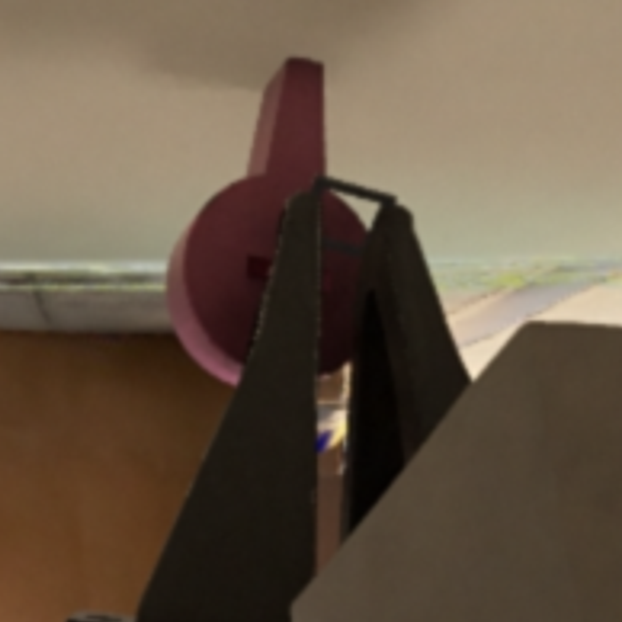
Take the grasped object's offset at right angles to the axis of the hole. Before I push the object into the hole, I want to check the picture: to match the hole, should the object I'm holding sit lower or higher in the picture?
lower
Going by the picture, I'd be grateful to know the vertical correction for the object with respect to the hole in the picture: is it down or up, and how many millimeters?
Down, 2.7 mm
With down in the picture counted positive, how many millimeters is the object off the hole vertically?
-2.7 mm
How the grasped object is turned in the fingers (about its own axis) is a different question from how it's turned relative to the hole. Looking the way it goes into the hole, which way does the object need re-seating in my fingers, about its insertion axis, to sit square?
Counterclockwise
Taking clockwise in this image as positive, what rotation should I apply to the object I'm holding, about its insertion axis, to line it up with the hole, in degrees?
-11.7°
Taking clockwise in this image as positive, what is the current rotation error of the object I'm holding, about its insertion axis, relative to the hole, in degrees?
+11.7°
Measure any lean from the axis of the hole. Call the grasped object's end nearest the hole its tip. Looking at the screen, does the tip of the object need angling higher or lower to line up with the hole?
Higher
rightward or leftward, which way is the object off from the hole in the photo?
rightward
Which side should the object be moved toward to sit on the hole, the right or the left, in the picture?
left
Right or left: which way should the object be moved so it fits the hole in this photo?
left
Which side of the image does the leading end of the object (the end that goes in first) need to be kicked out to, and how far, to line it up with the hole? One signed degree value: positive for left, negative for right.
11.4°
